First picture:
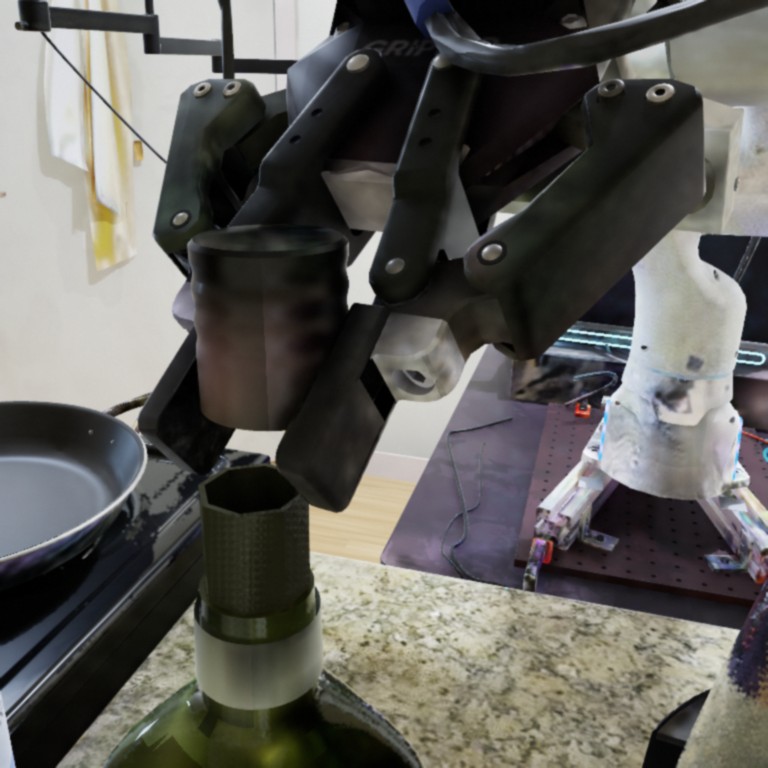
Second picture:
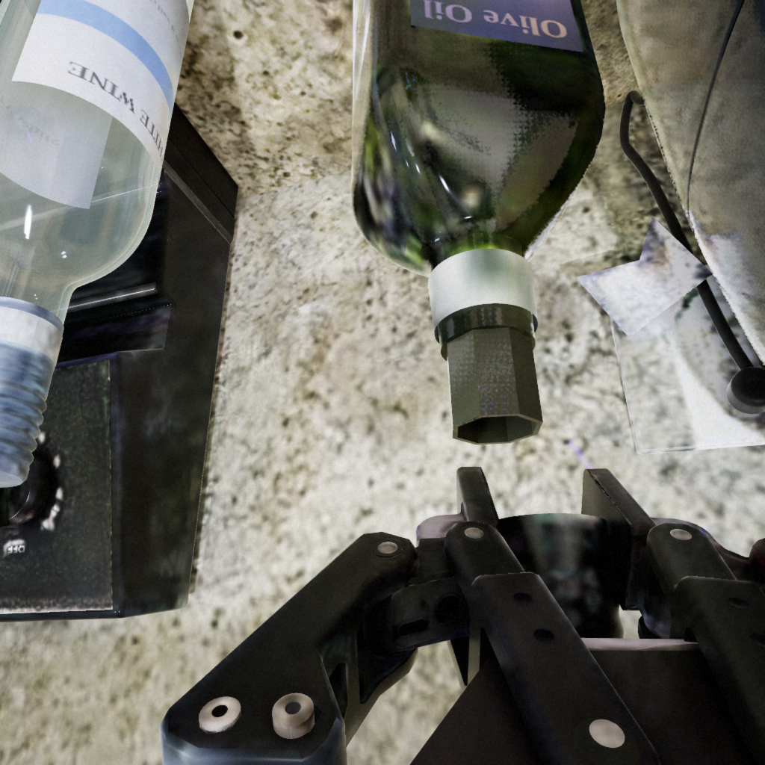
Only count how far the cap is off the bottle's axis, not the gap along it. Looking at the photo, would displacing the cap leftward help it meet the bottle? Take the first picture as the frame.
Yes
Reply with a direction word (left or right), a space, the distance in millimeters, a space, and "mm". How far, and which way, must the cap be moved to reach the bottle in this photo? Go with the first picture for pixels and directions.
left 5.7 mm
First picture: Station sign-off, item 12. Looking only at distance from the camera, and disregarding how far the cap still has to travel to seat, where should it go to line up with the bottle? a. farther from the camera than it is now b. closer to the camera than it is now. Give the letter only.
a
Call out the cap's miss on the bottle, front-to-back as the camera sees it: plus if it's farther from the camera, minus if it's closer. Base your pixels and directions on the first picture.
-9.7 mm
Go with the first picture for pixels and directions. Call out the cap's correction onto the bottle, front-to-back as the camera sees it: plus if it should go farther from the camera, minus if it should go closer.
+9.7 mm
